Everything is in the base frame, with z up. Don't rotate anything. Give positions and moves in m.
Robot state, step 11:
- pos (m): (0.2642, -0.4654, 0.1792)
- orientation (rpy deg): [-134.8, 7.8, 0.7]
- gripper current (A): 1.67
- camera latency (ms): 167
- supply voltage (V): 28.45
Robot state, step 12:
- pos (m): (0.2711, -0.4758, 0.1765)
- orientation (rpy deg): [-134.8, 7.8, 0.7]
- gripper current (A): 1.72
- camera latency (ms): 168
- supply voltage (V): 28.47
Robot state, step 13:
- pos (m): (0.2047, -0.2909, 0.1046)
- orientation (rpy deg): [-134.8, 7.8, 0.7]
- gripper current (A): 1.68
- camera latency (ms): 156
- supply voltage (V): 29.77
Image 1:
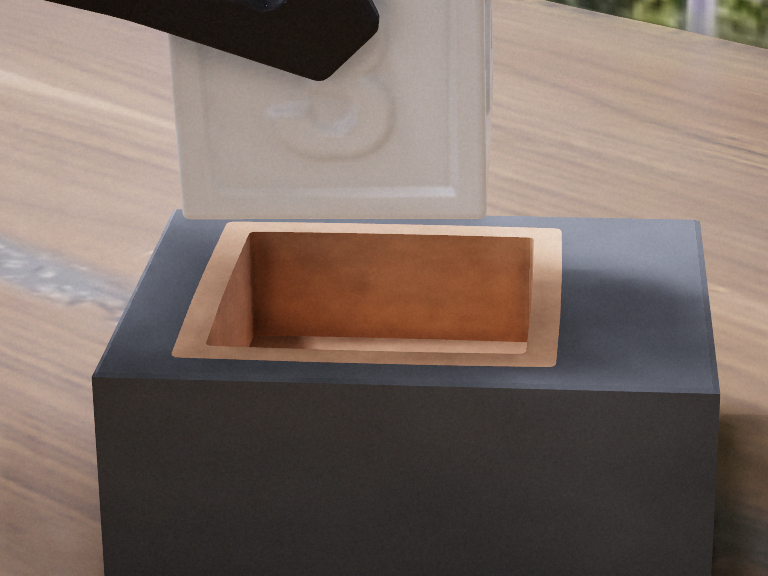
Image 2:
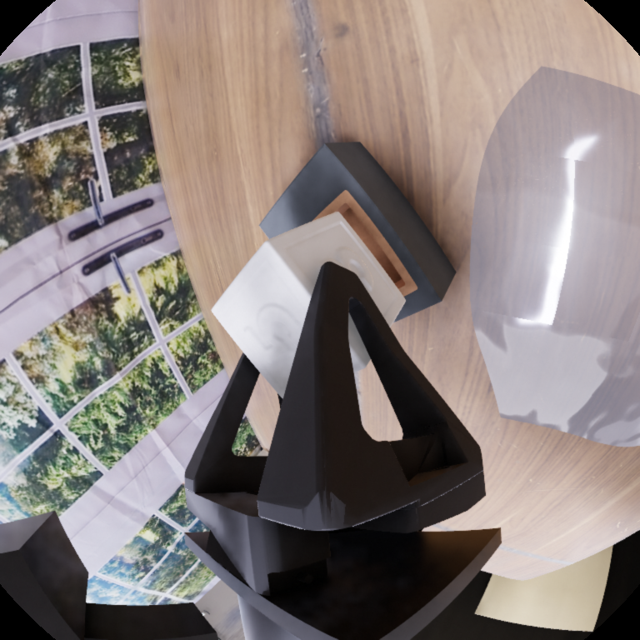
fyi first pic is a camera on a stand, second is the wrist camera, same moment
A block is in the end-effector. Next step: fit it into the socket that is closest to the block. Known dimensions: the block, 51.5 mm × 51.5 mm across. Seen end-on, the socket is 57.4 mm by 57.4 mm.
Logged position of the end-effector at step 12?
(0.2711, -0.4758, 0.1765)

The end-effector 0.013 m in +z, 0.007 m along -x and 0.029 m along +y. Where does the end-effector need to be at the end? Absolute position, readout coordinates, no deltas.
(0.1977, -0.2619, 0.1176)

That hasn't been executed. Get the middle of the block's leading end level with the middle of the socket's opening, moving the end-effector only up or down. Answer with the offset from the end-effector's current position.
(0.0000, 0.0000, -0.0313)
